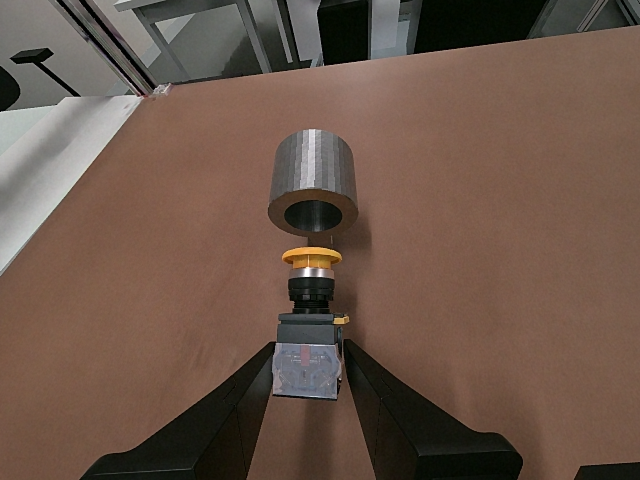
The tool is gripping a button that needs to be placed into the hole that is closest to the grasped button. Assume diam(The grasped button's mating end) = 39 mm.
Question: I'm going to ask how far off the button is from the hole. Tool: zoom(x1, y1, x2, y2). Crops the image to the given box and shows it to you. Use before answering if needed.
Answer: zoom(190, 140, 480, 430)
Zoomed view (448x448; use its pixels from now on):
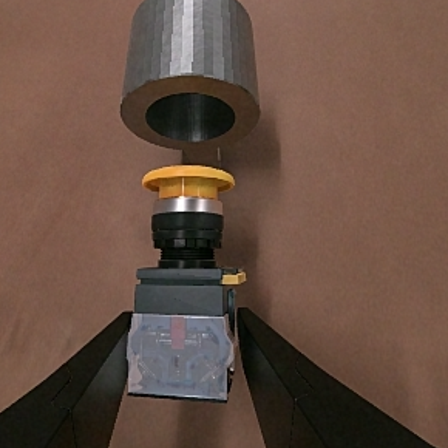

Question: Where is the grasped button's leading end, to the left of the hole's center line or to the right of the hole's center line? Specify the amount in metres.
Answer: 0.0004 m left

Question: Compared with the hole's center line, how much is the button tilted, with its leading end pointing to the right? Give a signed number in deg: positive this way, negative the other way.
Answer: -0.5

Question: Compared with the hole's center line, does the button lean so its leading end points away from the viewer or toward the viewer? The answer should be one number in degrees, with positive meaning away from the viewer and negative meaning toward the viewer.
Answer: -8.2

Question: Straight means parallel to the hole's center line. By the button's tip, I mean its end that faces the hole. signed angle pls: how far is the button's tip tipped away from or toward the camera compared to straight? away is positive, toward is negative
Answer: -8.2°
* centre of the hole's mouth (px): (190, 120)
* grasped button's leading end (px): (188, 172)
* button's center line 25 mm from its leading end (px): (188, 232)
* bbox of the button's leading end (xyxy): [150, 162, 226, 181]
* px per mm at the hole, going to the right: 2.1
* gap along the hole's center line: 0.0268 m
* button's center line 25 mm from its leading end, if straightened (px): (187, 230)
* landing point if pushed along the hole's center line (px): (189, 120)
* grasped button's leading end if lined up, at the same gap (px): (189, 172)
